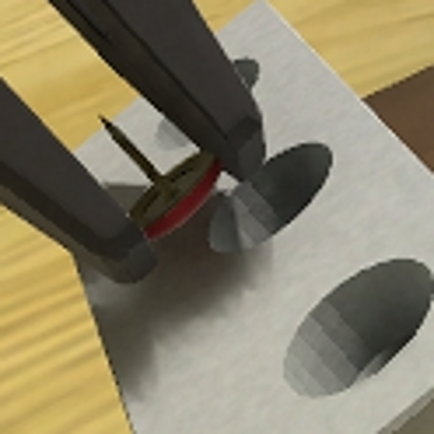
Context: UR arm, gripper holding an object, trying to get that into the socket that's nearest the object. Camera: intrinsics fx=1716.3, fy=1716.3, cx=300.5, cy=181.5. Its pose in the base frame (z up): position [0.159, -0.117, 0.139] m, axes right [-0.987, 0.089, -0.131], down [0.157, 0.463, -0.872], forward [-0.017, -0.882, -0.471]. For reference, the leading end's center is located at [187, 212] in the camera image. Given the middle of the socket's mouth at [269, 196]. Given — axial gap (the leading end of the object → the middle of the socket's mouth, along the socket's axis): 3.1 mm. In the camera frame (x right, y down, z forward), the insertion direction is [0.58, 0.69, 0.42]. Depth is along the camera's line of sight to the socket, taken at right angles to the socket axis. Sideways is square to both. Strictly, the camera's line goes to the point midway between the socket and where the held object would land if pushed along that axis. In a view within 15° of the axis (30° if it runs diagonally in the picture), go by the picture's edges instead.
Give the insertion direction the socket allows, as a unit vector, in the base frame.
[-0.47, 0.00, -0.88]
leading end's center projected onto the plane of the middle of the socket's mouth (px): [210, 238]
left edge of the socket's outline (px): [211, 247]

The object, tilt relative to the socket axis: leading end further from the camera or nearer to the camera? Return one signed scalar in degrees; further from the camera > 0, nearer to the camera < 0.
-9

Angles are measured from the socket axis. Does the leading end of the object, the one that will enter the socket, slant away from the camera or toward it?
toward
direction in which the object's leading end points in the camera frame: [0.63, 0.72, 0.28]

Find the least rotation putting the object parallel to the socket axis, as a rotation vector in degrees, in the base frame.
[-7, -3, 4]

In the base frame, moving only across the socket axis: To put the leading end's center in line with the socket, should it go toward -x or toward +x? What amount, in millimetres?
-x, 5.3 mm
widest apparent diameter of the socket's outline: 154 px
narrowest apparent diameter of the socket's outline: 64 px
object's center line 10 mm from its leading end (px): [106, 122]
